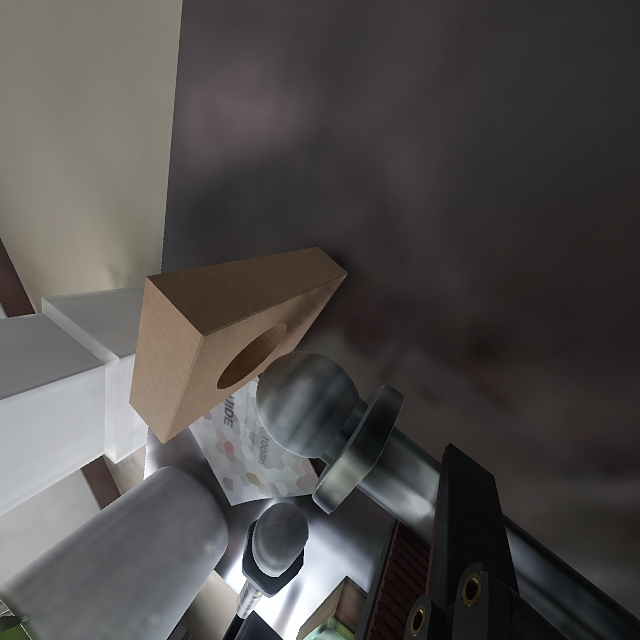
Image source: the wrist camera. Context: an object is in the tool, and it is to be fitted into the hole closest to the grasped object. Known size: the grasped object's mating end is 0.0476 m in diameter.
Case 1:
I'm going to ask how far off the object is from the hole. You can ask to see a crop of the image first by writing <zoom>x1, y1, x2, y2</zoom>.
<zoom>160, 240, 510, 590</zoom>
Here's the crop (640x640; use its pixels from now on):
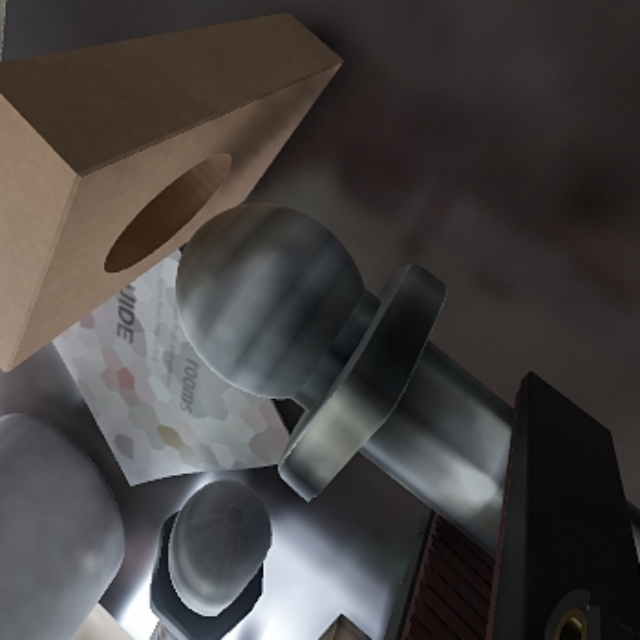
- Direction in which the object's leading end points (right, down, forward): [-0.80, -0.55, 0.25]
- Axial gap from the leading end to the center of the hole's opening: 0.91 cm
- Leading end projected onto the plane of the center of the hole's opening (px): (178, 216)
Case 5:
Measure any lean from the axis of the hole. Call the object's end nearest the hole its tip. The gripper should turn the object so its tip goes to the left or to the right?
So the tip goes to the right.
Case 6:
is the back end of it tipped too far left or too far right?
right
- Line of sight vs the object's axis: 73°
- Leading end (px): (197, 236)
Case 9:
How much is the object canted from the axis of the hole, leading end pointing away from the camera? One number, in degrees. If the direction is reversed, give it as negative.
+7
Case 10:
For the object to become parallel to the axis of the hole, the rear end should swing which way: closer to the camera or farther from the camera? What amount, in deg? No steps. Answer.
Farther, 7°
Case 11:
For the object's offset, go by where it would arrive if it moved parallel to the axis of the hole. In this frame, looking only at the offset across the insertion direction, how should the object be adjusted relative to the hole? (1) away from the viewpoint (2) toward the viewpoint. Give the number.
2
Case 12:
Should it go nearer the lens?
Yes
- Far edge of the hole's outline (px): (185, 225)
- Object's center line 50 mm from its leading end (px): (320, 334)
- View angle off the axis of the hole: 76°
